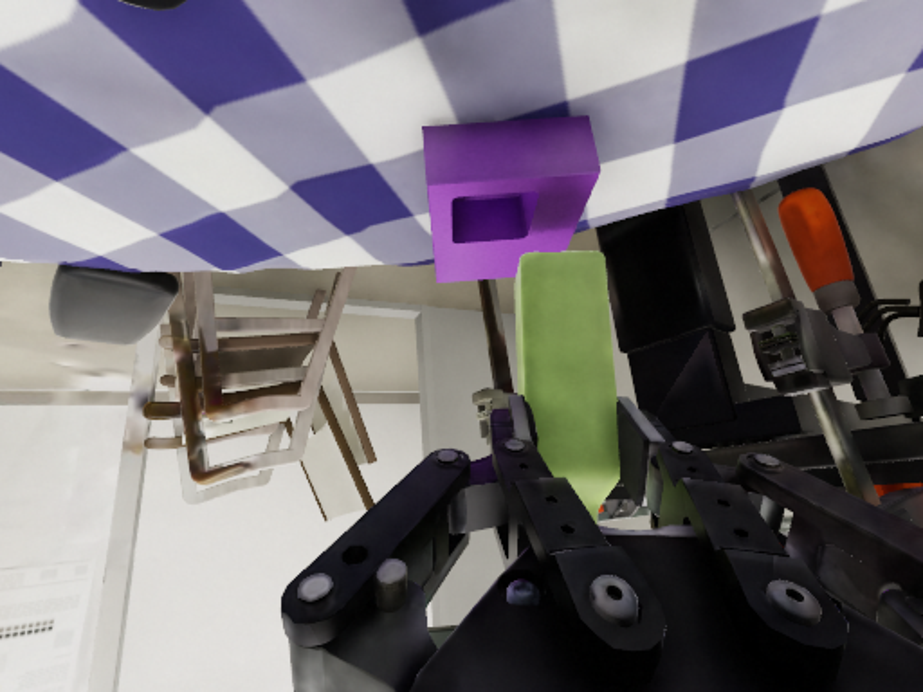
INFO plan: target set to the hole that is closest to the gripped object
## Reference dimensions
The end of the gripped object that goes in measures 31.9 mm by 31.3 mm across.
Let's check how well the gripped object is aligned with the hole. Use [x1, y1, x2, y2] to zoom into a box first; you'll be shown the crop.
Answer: [280, 110, 750, 580]
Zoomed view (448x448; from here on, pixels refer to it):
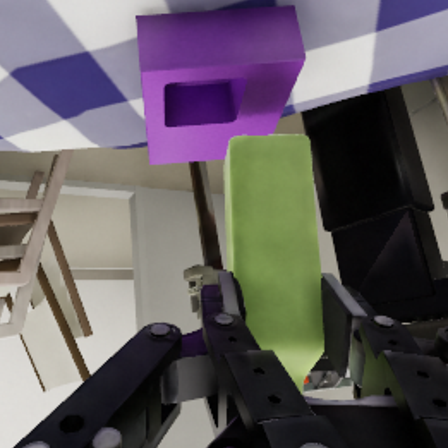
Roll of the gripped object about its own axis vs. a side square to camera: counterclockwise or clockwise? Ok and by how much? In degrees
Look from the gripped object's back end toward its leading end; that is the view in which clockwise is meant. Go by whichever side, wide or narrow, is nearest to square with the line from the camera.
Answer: 10.6° clockwise
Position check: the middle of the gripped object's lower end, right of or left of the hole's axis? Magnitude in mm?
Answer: 22.8 mm right
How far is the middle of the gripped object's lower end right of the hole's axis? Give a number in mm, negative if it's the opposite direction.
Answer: 22.8
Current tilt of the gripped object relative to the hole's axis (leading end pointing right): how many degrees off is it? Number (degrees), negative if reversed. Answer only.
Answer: 5.6
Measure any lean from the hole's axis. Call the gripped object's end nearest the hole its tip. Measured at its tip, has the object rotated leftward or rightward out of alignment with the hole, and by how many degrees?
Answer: Rightward, 5.6°
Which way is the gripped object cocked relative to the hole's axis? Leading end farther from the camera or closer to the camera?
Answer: Closer
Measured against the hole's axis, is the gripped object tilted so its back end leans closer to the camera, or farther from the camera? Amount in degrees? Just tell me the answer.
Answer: 4.4° farther
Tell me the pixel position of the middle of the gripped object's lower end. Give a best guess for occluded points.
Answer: [263, 147]
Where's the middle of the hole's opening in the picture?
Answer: [202, 104]
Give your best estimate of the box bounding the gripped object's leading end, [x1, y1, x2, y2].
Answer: [224, 131, 309, 161]
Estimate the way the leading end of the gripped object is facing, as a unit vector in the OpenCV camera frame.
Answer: [-0.01, -0.98, 0.22]
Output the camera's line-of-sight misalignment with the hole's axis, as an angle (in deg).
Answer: 56.8
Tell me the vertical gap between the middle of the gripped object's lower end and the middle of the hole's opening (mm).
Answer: 24.2
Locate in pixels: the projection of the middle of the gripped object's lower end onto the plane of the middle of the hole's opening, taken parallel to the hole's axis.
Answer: [254, 99]
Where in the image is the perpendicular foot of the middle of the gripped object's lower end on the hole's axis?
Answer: [209, 153]
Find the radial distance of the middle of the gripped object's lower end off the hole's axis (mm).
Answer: 23.1
